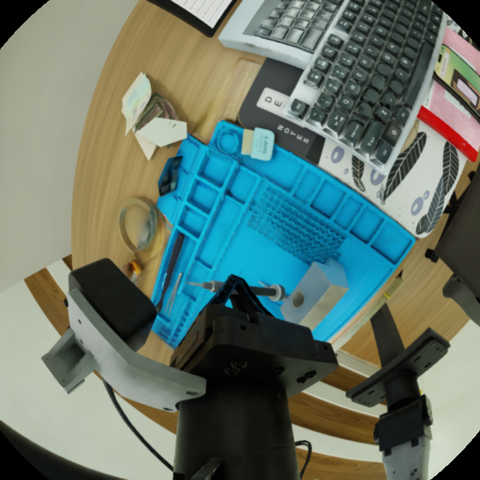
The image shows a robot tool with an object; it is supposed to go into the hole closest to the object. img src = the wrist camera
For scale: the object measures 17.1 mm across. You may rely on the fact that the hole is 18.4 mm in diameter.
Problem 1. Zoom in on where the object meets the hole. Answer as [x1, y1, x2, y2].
[240, 240, 340, 340]
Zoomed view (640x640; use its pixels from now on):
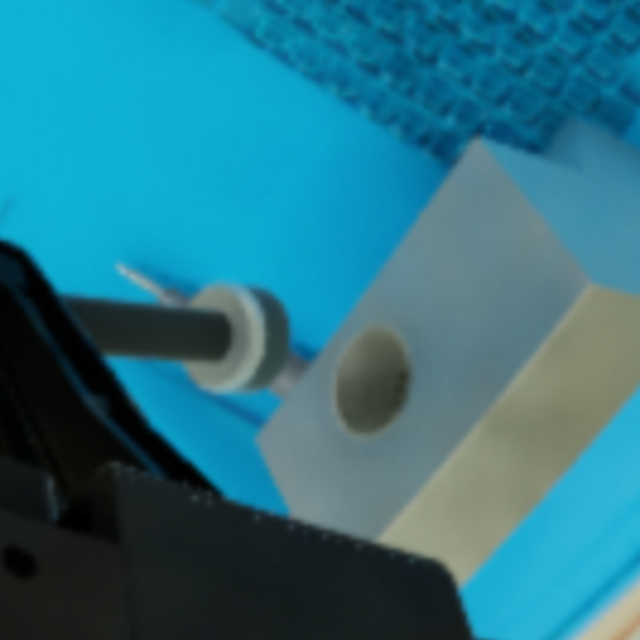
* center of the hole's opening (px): [370, 381]
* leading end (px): [253, 339]
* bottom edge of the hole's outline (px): [359, 434]
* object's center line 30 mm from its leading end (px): [109, 327]
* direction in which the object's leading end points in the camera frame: [0.81, 0.22, 0.55]
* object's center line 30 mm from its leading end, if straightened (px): [92, 305]
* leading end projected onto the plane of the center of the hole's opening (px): [388, 366]

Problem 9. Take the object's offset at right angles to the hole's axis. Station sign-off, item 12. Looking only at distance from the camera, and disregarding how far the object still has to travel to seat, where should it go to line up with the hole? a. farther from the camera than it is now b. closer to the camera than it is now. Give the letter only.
a

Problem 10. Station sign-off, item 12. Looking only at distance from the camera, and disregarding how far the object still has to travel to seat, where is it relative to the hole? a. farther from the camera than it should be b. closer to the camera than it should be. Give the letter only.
b

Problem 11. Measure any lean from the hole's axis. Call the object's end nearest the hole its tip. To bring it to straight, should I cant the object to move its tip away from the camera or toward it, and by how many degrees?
Tip toward the camera, 10°

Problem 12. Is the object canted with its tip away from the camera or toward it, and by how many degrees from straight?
Tip away from the camera, 10°

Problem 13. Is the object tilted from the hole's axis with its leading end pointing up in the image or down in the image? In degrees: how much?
up, 5°

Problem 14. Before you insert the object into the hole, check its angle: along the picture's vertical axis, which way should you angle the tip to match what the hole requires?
Down
